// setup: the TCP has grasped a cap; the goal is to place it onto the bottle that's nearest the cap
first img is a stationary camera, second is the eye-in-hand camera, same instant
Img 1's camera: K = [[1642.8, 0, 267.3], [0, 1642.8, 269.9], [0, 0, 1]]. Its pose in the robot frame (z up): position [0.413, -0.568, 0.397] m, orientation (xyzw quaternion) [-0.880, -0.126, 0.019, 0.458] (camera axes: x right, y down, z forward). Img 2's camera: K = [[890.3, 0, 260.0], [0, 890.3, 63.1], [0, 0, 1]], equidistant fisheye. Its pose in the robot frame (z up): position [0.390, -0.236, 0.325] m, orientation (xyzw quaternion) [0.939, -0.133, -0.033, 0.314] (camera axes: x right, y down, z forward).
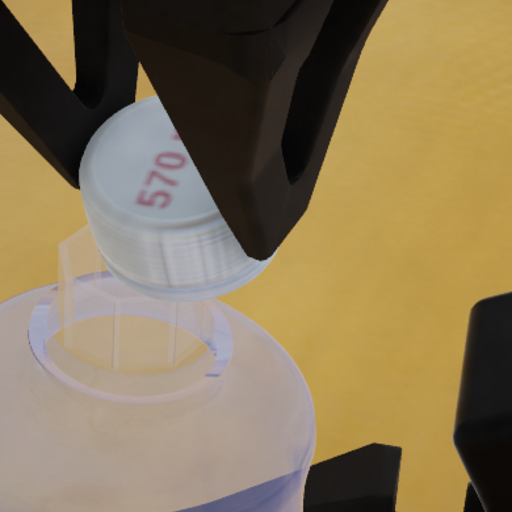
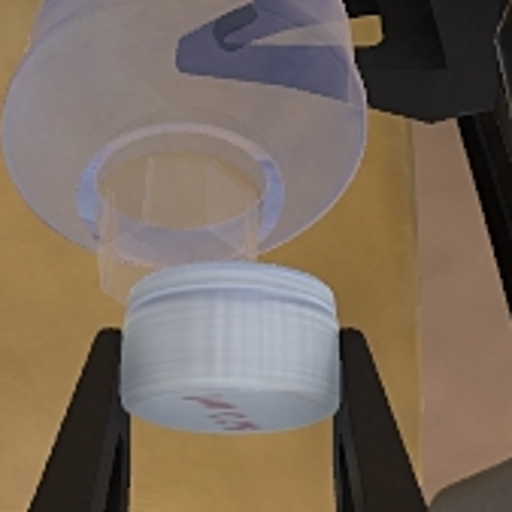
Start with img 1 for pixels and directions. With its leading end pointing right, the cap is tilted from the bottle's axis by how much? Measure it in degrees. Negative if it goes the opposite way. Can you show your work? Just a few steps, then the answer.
Leading end at (191, 231)
10 mm back along its center line: (184, 191)
If it were straight, that would be at (194, 181)
The difference has a component of 10.2 px left
At about 5.99 px/mm, that's 10.2 / 5.99 = 1.7 mm
Its back end leans asin(1.7 / 10) = 10° that way, so its leading end points right
Final answer: 10
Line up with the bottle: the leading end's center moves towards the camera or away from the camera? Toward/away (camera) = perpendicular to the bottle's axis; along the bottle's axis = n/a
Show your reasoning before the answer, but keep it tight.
Img 1: leading end at (191, 231), bottle at (135, 256)
Img 2: leading end at (231, 299), bottle at (176, 275)
Let g be the gap along the axis, d the offset away from img 1's camera, and s the offset to the right in img 1
s ≈ 9.3 mm
In img 1 it looks 4.8 mm out along the axis: 0.82 g + 0.58 d - 0.01 s = 4.8
In img 2 it looks 3.2 mm out along the axis: 0.77 g - 0.51 d - 0.38 s = 3.2
Solving: g = 7.4 mm, d = -2.0 mm
Final answer: Away
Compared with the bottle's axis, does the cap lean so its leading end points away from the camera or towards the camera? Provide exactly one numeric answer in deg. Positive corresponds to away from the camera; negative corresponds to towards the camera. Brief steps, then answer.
If it were straight, the cap would be seen about 56° from end-on
It's seen about 42° from end-on
Its back end leans 56 - 42 = 14° towards the camera, so its leading end points away from the camera
Final answer: 14
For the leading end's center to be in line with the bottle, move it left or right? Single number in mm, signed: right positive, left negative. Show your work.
Leading end at (191, 231), bottle at (135, 256)
Gap along the axis ≈ 7.4 mm
Pushed straight on, it lands at (189, 266)
Its miss has a component of 53.7 px right
Scale that way ≈ 5.76 px/mm
Offset = 53.7 / 5.76 = 9.3 mm
Final answer: -9.3
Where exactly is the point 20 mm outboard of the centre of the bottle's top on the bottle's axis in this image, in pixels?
(139, 159)
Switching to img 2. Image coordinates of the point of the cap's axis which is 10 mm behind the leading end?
(230, 360)
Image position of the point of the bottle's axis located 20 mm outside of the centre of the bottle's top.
(171, 377)
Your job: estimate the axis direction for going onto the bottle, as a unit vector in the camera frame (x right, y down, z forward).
[-0.02, -0.60, 0.80]
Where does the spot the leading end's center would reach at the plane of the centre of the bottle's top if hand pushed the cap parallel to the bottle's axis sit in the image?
(231, 263)
